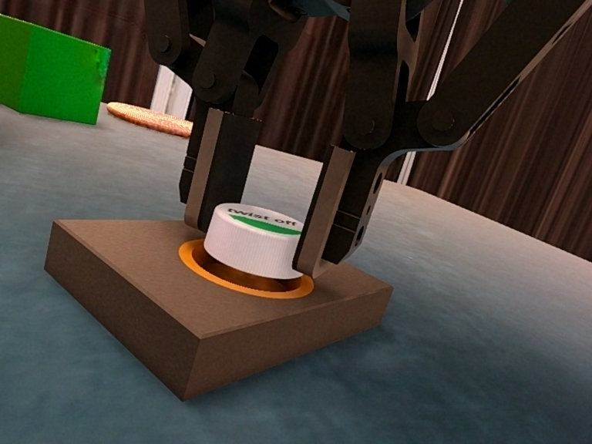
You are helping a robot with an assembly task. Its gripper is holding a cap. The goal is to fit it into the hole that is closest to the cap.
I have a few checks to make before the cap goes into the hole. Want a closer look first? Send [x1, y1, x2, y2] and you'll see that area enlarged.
[140, 160, 340, 360]
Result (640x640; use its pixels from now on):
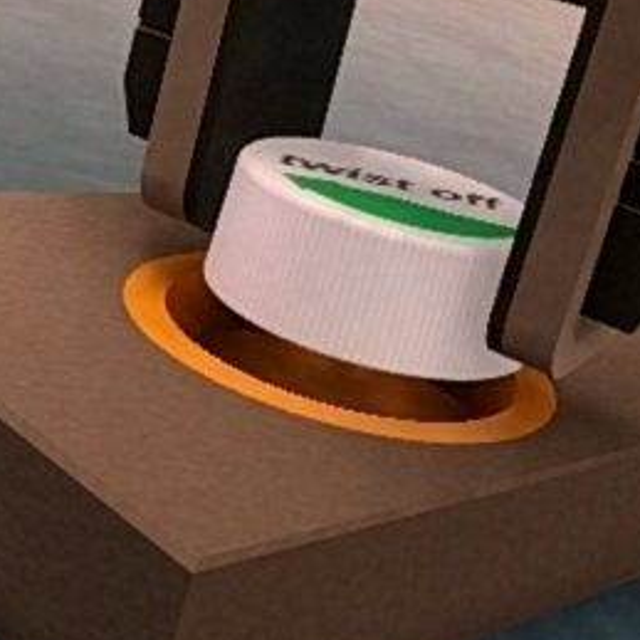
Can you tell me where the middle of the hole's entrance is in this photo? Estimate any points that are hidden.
(345, 337)
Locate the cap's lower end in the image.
(369, 307)
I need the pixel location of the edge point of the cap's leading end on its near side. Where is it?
(353, 363)
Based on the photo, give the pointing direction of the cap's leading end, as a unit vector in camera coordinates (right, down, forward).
[-0.28, 0.93, 0.22]
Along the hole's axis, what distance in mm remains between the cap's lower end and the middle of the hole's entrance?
3.2 mm
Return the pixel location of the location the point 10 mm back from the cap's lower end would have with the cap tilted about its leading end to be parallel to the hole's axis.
(397, 213)
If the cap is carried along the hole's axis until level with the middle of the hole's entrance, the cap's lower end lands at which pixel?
(360, 336)
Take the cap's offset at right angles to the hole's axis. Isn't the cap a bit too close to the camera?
No
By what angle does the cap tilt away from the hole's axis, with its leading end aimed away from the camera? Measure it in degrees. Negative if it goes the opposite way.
0
